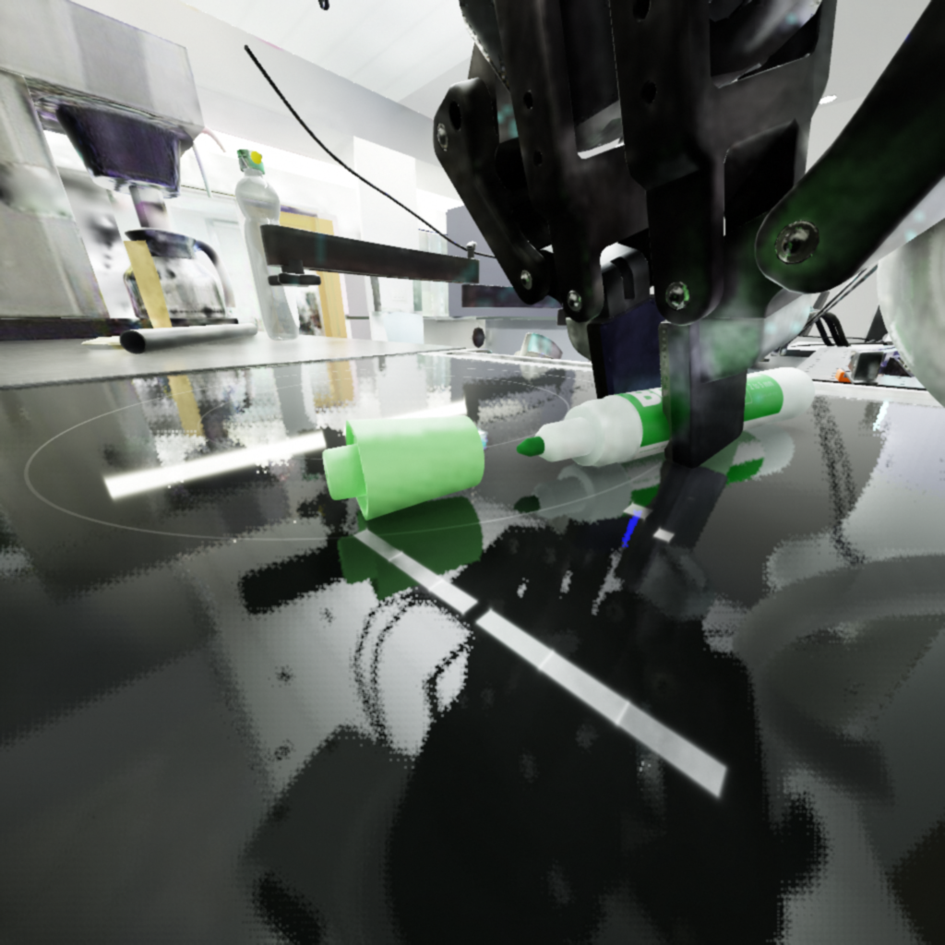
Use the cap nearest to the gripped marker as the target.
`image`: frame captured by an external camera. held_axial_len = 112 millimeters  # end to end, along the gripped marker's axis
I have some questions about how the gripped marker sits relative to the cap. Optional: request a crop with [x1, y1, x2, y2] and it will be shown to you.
[390, 350, 610, 570]
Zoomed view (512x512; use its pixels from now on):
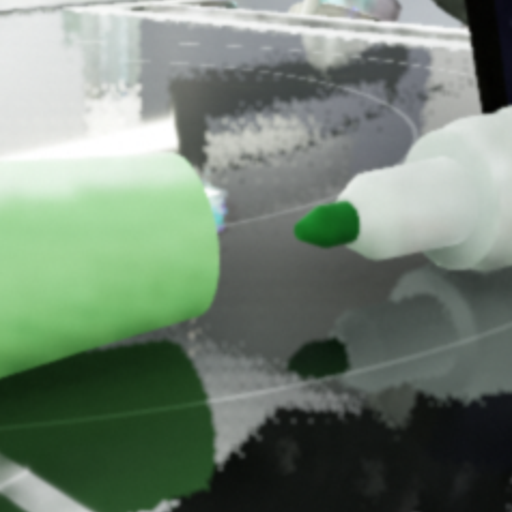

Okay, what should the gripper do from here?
It's lined up and straight, so guide it straight in.

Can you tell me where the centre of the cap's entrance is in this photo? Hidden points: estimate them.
x=179, y=235

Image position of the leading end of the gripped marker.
x=297, y=232

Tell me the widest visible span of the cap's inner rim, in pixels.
150 px

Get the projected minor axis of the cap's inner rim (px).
63 px

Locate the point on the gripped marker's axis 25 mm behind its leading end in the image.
x=486, y=192

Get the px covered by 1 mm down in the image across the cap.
11.0

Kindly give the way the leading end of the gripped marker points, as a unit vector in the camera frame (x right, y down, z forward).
[-0.89, 0.20, -0.41]

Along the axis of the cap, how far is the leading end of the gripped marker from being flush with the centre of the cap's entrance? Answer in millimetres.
13.1 mm

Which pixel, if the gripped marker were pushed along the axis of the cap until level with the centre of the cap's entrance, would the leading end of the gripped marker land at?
x=178, y=253

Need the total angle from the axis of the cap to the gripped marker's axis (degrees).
1 degree
